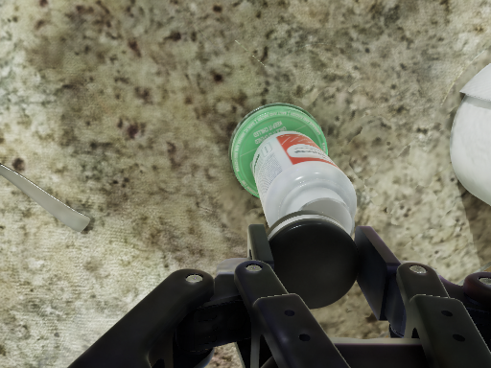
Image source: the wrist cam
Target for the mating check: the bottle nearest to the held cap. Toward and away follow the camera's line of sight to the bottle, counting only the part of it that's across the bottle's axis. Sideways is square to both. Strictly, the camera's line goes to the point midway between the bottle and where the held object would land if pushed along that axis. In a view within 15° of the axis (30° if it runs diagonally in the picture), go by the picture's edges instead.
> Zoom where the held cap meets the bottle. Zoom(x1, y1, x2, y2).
zoom(180, 110, 390, 320)
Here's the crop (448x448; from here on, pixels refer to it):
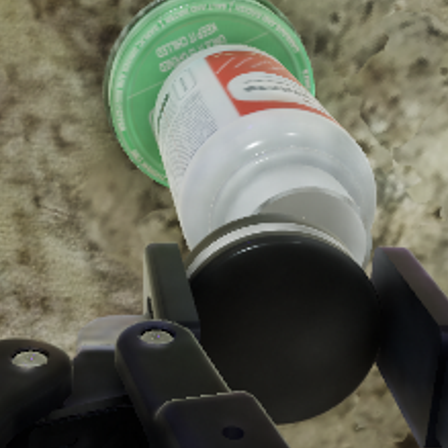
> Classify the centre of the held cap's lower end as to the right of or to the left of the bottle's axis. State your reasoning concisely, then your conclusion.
Leading end at [267, 303], bottle at [303, 251]
Gap along the axis ≈ 19.3 mm
Pushed straight on, it lands at [248, 260]
Its miss has a component of 53.2 px left
Scale that way ≈ 4.42 px/mm
Offset = 53.2 / 4.42 = 12.0 mm
Answer: left
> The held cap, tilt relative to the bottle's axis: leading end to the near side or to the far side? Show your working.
Leading end at [267, 303]
10 mm back along its center line: [275, 326]
If it were straight, that would be at [278, 329]
The difference has a component of 4.0 px to the near side
At about 4.38 px/mm, that's 4.0 / 4.38 = 0.9 mm
Its rear end leans asin(0.9 / 10) = 5° that way, so its leading end points to the far side
Answer: far side
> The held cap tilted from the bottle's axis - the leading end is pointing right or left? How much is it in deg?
right, 1°
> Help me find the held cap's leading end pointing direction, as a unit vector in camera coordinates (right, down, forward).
[-0.02, -0.28, 0.96]
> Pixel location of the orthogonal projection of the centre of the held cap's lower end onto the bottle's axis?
[327, 293]
